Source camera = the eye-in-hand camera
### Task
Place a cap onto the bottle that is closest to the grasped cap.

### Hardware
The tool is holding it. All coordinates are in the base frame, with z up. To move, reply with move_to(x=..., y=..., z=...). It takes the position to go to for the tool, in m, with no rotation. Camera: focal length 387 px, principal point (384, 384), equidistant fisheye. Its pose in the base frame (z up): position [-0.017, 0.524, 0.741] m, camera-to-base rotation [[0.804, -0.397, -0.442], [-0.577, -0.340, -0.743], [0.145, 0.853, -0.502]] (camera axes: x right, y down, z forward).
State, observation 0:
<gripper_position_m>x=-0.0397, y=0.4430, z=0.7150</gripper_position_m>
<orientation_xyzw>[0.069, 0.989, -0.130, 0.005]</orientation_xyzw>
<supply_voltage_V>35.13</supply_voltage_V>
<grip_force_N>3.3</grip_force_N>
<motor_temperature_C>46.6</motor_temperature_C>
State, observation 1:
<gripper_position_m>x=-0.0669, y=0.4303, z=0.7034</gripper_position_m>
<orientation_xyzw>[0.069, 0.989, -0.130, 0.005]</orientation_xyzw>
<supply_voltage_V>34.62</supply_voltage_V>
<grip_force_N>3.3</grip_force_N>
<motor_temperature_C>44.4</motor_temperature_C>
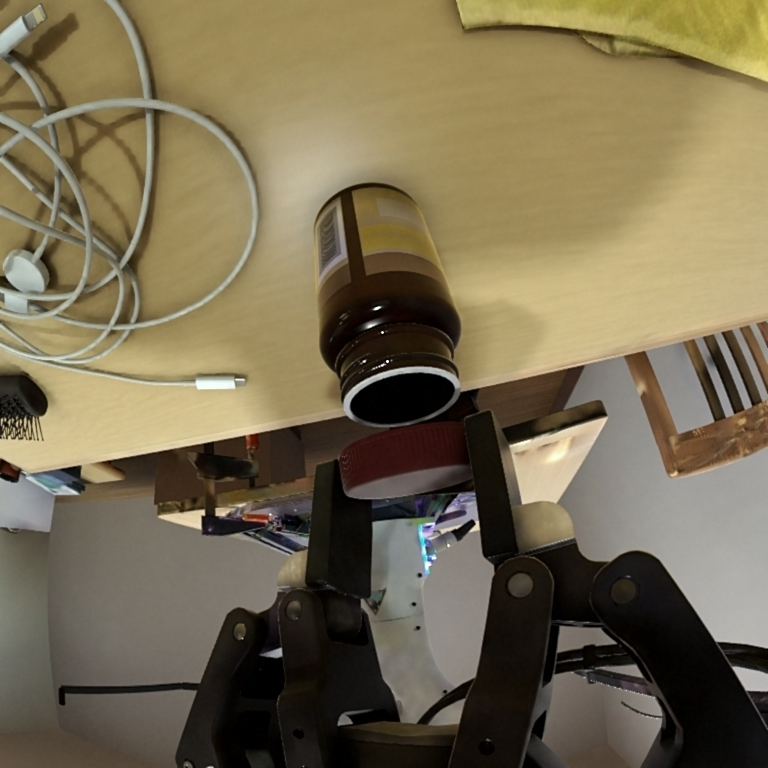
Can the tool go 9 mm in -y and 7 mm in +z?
move_to(x=-0.0669, y=0.4213, z=0.7104)
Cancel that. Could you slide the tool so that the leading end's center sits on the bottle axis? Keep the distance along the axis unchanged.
move_to(x=-0.0654, y=0.4321, z=0.7034)
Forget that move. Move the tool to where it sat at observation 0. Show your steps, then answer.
Now at x=-0.0669, y=0.4303, z=0.7034
Move by x=0.0272, y=0.0127, z=0.0116
x: -0.0669 + 0.0272 = -0.0397
y: 0.4303 + 0.0127 = 0.4430
z: 0.7034 + 0.0116 = 0.7150
Final answer: move_to(x=-0.0397, y=0.4430, z=0.7150)
